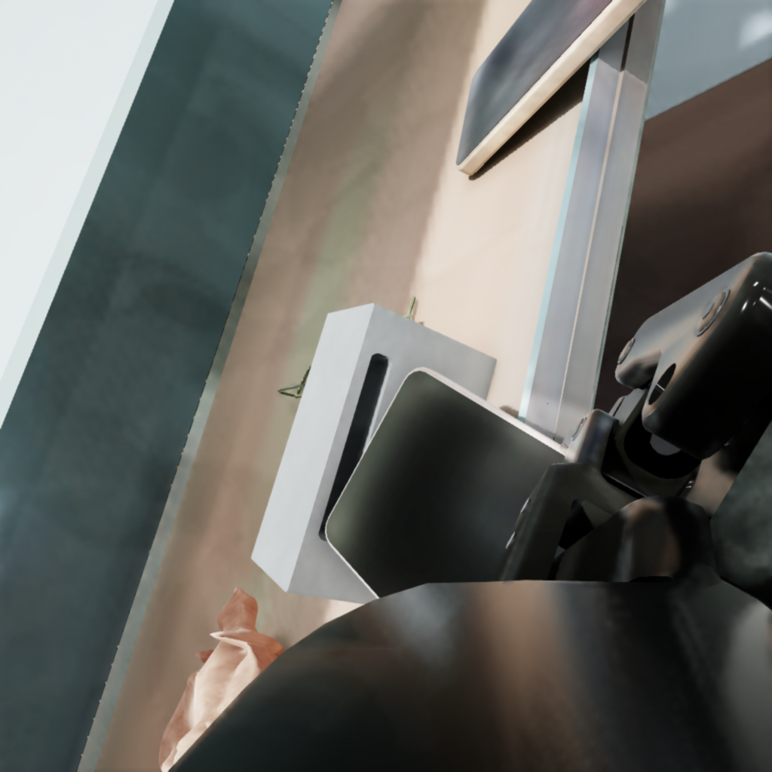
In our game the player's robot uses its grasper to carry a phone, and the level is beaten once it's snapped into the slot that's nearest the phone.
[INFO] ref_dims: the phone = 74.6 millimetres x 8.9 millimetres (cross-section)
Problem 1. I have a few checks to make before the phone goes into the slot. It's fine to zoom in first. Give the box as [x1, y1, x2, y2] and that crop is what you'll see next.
[190, 240, 580, 630]
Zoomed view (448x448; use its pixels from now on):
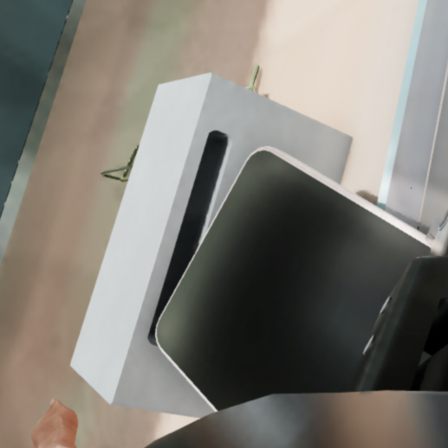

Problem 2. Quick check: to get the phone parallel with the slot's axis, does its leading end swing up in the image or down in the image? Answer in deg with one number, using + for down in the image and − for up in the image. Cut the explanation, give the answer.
19

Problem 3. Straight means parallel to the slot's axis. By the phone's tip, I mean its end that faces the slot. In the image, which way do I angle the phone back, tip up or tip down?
Tip down

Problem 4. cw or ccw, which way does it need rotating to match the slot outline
ccw

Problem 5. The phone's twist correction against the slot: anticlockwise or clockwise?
The twist correction is anticlockwise.

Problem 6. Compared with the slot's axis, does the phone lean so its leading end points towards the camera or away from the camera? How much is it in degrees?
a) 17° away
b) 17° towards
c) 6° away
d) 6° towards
b

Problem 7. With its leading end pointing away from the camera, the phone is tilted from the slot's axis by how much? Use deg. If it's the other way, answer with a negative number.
-17

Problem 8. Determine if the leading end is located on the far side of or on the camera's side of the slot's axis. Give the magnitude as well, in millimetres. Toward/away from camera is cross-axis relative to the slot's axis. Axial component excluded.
Far side, 0.1 mm

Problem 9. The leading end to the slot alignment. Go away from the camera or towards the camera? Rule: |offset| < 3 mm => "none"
none
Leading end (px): (208, 241)
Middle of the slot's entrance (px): (191, 236)
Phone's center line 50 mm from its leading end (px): (315, 329)
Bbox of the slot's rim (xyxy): [148, 130, 231, 347]
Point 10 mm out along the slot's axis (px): (205, 240)
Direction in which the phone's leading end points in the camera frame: [-0.60, -0.40, 0.69]
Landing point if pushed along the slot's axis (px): (191, 236)
